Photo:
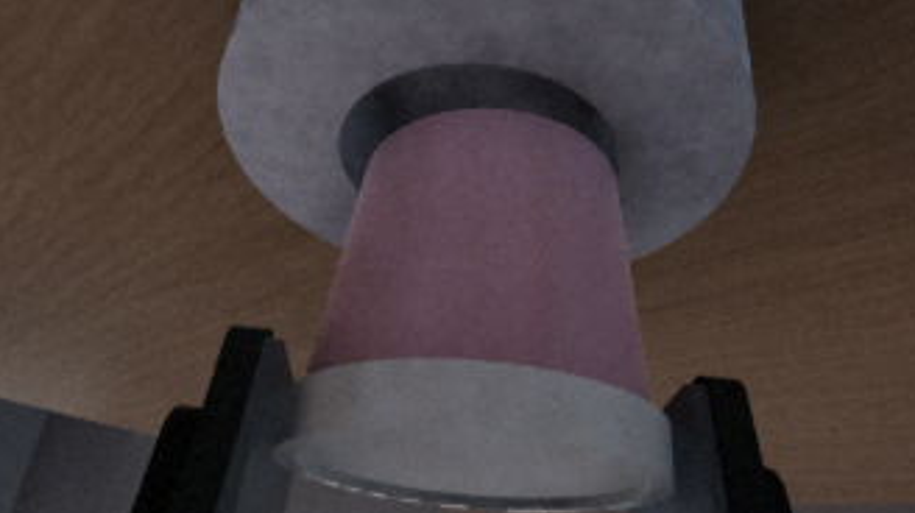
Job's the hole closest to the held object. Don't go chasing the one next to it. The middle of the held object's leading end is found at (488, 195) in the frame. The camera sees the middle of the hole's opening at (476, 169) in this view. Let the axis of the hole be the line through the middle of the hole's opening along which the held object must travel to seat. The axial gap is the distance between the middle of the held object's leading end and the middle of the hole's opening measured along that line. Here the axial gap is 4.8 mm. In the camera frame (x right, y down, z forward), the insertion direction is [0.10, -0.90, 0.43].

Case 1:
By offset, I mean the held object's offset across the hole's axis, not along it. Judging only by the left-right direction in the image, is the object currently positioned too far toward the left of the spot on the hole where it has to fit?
No

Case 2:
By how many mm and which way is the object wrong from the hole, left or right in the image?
2.7 mm right

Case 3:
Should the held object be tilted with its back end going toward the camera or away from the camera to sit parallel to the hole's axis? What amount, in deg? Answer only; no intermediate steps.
0 deg
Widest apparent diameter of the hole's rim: 282 px
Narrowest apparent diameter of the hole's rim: 177 px
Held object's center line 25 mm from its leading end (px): (479, 322)
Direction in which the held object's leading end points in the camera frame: [0.09, -0.90, 0.44]
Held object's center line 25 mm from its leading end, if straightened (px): (477, 323)
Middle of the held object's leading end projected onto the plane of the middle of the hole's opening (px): (490, 173)
